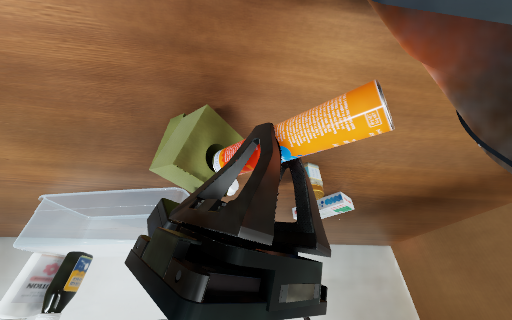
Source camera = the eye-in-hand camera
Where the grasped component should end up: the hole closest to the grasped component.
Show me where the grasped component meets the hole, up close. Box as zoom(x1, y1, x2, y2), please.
zoom(160, 90, 330, 260)
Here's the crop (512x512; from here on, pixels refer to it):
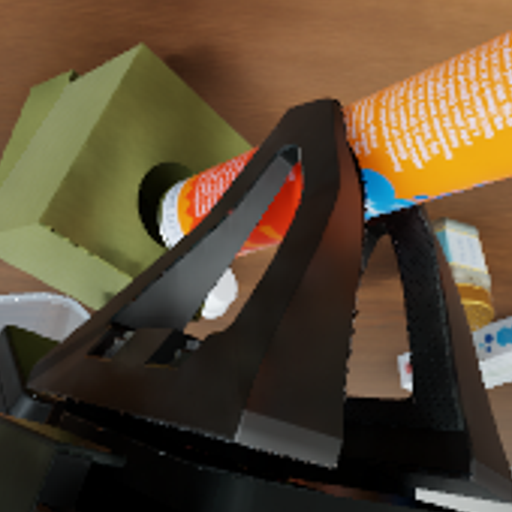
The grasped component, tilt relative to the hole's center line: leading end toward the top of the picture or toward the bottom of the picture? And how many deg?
down, 7°
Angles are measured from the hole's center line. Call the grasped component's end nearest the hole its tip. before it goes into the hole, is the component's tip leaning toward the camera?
yes
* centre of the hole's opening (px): (175,205)
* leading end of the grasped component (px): (194,223)
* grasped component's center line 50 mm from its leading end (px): (314,178)
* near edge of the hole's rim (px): (138,212)
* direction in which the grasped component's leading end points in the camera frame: [-0.74, 0.25, 0.62]
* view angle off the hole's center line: 38°
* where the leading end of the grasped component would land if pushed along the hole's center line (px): (180,226)
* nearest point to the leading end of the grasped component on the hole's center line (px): (189,202)
